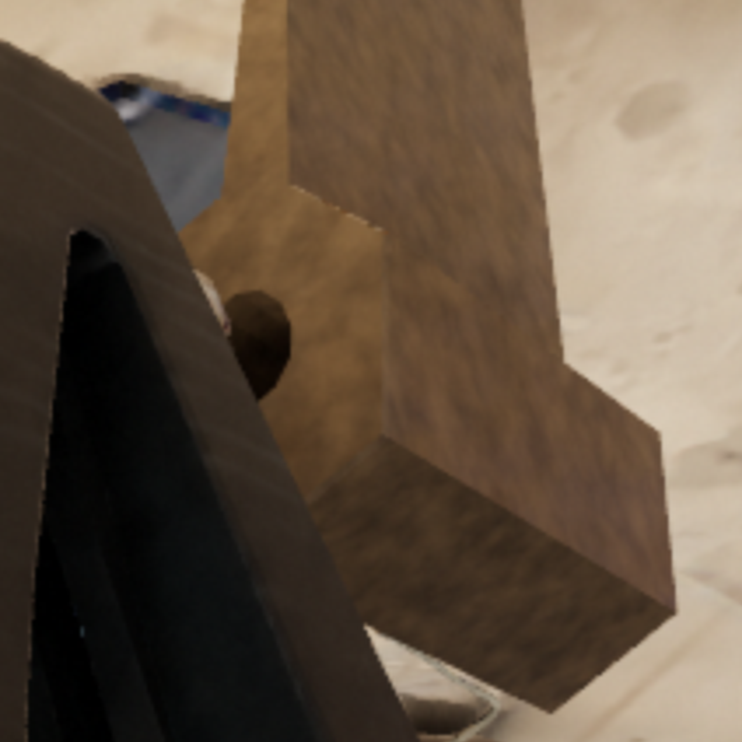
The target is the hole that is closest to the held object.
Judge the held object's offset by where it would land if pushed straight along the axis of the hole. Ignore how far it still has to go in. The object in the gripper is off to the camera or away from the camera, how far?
To the camera, 9.2 mm.
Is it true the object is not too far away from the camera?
Yes
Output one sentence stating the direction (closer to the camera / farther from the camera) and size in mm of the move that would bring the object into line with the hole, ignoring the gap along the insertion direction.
Move it 9.2 mm farther from the camera.
